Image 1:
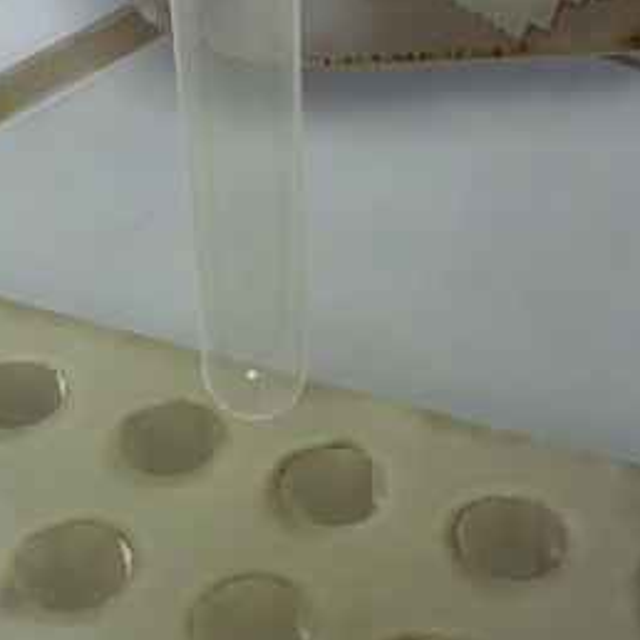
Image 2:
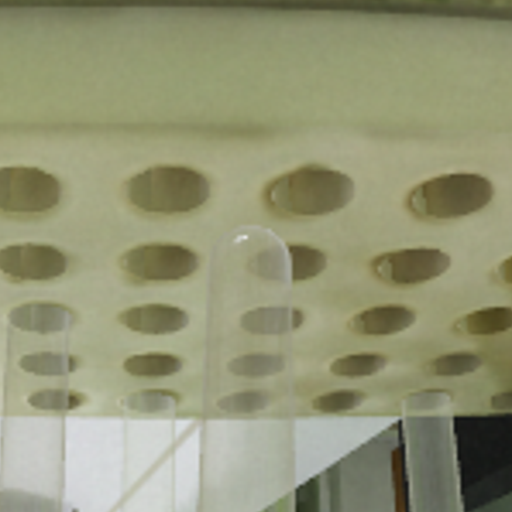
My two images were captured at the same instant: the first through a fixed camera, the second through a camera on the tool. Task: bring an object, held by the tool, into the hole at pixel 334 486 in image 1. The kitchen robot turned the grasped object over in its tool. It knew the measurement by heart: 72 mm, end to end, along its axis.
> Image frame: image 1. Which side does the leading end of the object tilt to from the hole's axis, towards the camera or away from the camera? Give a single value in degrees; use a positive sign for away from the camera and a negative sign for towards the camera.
-8

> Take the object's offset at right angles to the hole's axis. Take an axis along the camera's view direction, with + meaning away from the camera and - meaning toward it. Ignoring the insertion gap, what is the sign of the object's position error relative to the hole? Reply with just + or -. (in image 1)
+

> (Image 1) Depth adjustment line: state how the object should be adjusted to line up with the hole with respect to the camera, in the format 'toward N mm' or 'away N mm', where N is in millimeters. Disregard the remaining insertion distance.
toward 4.7 mm

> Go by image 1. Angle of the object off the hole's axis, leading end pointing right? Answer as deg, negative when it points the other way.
0

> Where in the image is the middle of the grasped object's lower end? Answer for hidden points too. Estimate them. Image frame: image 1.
(257, 410)

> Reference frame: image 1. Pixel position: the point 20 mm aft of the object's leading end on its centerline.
(248, 246)

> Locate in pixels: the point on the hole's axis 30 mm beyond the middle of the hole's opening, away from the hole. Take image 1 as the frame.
(336, 268)

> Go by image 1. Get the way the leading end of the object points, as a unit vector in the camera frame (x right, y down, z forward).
[0.01, 0.75, 0.66]

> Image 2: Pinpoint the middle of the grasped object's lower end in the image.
(250, 233)

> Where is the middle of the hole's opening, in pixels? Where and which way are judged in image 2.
(314, 192)

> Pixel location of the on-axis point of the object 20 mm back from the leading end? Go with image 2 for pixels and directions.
(248, 357)

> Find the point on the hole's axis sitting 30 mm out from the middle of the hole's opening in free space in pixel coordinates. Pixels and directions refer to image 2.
(330, 386)

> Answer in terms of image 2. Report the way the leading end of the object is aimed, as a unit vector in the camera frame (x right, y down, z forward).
[0.05, -0.82, 0.57]

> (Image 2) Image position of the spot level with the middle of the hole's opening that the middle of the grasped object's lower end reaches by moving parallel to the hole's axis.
(248, 188)

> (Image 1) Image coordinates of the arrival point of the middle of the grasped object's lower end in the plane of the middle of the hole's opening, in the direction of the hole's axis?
(260, 458)
